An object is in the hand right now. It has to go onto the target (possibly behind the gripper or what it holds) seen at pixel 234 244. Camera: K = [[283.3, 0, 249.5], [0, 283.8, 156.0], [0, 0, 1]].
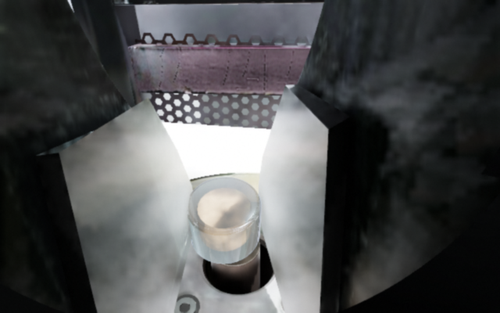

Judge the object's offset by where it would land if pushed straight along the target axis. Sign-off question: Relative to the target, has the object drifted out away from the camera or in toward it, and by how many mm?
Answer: Out away from the camera, 1.9 mm
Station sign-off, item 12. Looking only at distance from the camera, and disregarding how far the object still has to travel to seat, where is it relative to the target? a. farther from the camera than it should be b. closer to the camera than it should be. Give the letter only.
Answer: a
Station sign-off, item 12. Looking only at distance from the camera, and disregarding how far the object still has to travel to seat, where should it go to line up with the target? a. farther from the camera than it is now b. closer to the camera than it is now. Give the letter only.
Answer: b
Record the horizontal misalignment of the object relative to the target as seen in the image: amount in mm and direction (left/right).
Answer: 3.0 mm left
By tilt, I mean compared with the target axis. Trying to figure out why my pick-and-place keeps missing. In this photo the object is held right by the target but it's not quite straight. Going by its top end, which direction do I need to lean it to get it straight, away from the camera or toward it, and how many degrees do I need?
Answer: Away from the camera, 10°
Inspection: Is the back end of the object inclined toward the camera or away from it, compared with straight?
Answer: The back end is inclined 10° toward the camera.
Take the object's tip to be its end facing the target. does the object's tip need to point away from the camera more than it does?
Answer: no
